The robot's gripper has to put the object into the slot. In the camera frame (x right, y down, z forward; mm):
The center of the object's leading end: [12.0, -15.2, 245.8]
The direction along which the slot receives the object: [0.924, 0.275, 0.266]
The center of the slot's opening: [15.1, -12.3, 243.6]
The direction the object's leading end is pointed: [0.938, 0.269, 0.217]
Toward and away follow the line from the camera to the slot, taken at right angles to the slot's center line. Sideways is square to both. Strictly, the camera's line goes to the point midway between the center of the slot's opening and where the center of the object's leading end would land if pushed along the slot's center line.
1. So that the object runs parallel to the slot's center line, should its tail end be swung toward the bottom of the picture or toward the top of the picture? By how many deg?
up, 1°
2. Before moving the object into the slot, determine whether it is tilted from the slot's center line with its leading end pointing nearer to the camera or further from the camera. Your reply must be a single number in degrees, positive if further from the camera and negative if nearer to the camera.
-3
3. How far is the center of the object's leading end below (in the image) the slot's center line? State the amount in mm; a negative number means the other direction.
-1.7
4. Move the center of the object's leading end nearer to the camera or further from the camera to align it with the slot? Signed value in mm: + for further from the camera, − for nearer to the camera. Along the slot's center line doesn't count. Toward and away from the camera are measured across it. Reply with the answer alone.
-3.3
